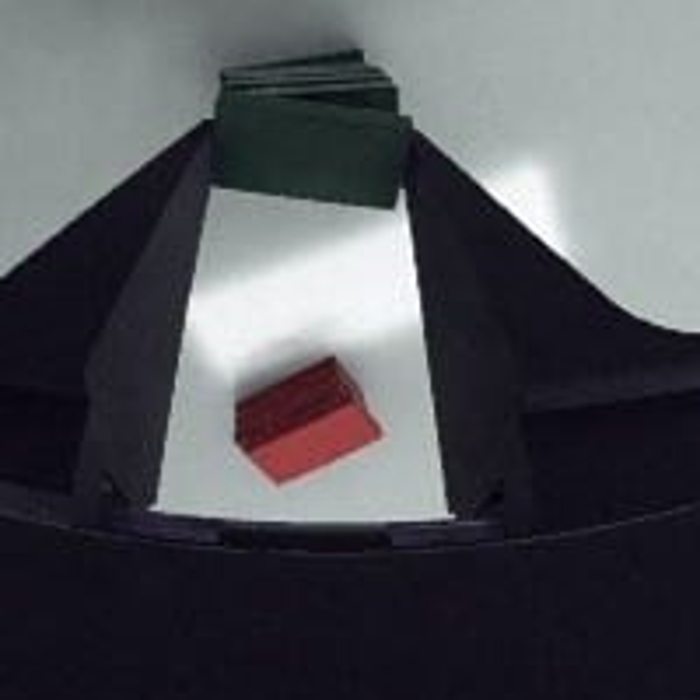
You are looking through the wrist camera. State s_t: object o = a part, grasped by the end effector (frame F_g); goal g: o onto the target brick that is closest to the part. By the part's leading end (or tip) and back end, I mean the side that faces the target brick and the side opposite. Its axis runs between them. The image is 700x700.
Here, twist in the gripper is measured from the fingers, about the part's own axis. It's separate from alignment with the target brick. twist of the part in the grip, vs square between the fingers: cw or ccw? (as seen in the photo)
cw

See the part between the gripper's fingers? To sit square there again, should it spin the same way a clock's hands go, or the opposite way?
It should spin the opposite way to a clock's hands, by 6°.

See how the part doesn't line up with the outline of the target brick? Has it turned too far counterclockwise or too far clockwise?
clockwise

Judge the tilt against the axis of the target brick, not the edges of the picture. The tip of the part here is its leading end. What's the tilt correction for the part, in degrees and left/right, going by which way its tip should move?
9° left

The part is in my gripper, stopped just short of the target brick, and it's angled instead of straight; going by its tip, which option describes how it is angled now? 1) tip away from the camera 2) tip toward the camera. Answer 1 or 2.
2

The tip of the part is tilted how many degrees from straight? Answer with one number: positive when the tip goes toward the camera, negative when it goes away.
+10°

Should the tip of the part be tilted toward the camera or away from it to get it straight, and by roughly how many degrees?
Away from the camera, 10°
